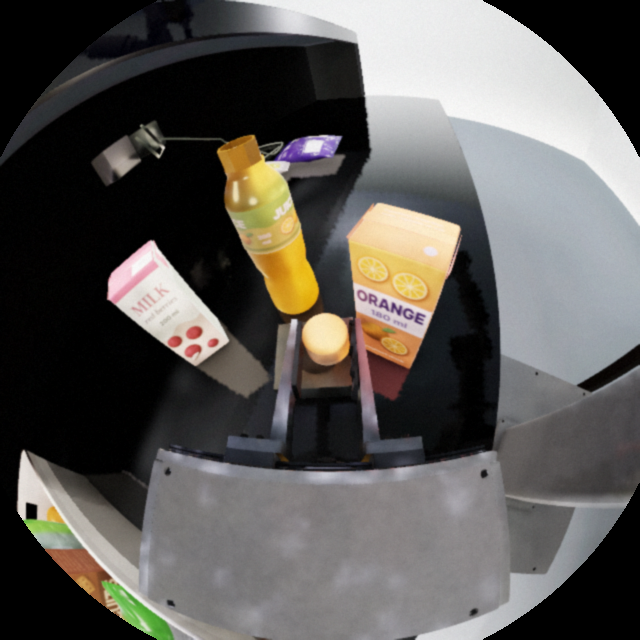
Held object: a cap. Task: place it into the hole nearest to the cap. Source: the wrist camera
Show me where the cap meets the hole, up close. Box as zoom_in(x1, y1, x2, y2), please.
zoom_in(280, 290, 410, 420)
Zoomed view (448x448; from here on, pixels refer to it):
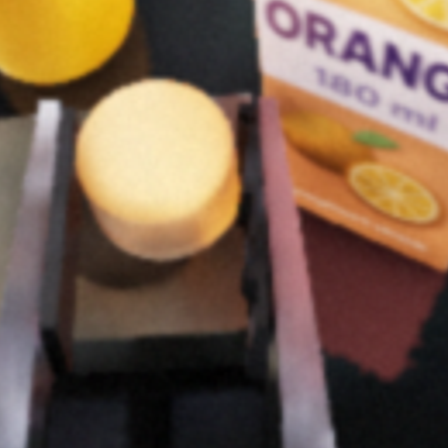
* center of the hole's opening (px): (128, 216)
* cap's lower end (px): (165, 187)
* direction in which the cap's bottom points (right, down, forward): [0.16, 0.47, 0.87]
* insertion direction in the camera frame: [0.17, 0.52, 0.84]
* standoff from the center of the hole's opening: 12 mm
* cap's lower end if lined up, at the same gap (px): (117, 191)
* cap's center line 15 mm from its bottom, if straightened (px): (154, 153)
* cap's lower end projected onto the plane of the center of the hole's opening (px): (173, 212)

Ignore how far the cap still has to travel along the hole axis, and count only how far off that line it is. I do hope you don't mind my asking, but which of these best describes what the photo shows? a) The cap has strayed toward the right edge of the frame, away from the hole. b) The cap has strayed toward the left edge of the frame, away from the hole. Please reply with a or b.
a

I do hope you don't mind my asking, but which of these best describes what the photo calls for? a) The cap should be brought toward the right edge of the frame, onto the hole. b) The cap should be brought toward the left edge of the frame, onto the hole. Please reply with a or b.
b

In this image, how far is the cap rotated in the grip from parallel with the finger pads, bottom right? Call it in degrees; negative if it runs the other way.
6
